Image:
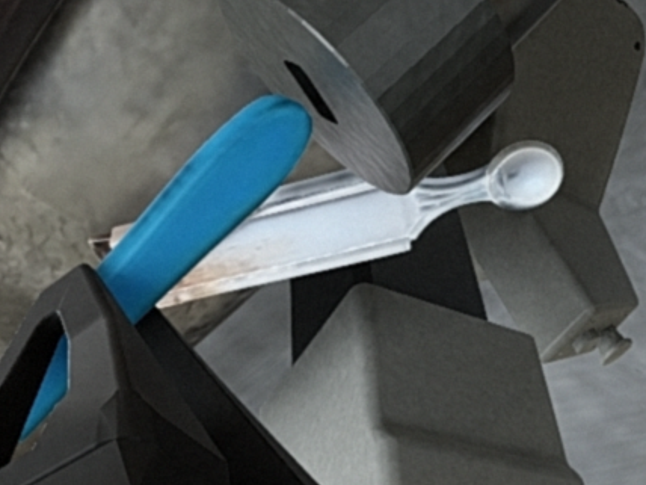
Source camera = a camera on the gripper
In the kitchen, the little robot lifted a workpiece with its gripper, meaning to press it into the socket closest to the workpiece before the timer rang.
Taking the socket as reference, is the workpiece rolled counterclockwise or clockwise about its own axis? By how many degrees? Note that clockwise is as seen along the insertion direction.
Counterclockwise, 1 degree

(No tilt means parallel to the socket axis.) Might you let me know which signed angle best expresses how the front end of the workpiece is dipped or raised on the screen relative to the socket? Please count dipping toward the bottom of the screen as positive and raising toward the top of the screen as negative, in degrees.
-5°

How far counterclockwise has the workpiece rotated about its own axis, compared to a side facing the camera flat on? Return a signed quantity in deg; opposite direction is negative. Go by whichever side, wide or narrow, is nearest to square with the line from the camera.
-28
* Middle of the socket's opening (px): [311, 92]
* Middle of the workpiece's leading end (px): [299, 104]
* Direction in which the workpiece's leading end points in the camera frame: [0.69, -0.73, 0.02]
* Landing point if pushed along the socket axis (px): [315, 90]
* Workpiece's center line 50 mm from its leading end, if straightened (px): [130, 255]
